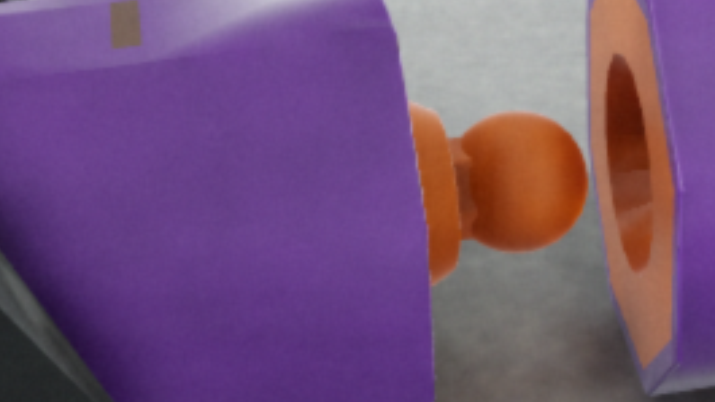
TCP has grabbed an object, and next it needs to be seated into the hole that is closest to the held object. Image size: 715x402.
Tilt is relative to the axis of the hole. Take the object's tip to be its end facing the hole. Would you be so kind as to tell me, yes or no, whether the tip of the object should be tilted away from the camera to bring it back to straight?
No
